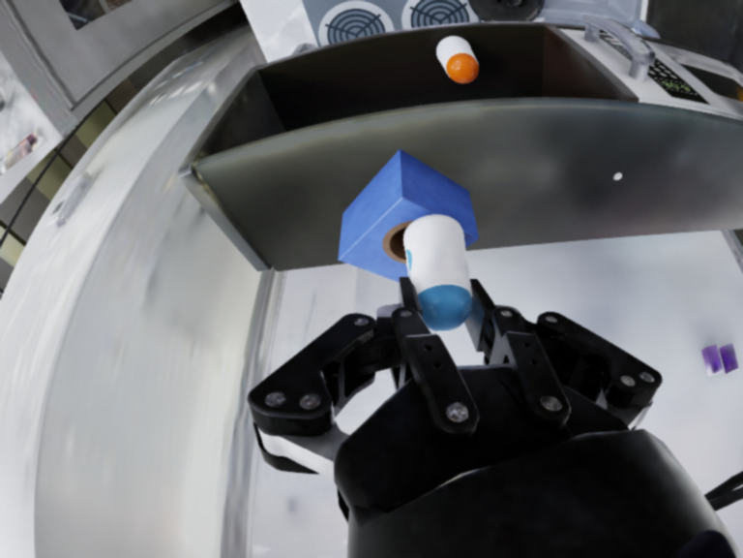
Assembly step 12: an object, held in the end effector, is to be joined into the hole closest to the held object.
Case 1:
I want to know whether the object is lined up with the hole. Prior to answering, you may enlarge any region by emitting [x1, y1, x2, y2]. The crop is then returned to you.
[300, 90, 550, 340]
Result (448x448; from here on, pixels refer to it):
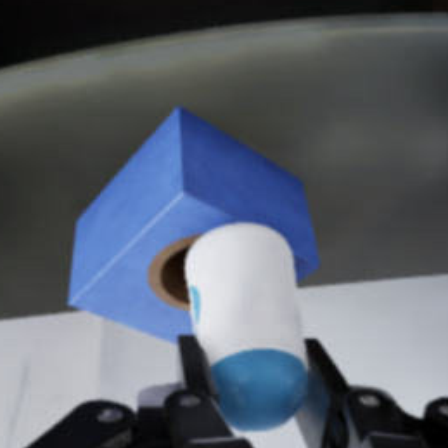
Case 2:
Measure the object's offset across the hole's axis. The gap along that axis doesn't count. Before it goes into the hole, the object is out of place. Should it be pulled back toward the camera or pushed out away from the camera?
Pushed out
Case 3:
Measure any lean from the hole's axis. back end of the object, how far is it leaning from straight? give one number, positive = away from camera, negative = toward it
-6°
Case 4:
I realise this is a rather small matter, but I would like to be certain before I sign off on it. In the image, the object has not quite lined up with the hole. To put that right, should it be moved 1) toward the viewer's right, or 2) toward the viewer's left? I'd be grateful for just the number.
2
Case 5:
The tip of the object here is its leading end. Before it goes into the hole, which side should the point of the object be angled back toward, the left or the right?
It should be angled back toward the right.
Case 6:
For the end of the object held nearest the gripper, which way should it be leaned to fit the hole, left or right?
left
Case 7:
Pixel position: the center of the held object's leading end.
[238, 258]
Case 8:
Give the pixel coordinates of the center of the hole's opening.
[213, 276]
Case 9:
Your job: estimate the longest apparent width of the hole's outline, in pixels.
107 px
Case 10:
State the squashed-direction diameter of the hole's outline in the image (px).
65 px
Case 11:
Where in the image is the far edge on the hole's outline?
[217, 306]
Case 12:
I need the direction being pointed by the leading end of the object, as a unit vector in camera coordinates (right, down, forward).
[0.02, -0.80, 0.61]
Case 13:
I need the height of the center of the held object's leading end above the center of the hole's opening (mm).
3.6 mm
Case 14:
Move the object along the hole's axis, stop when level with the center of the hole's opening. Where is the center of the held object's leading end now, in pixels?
[237, 249]
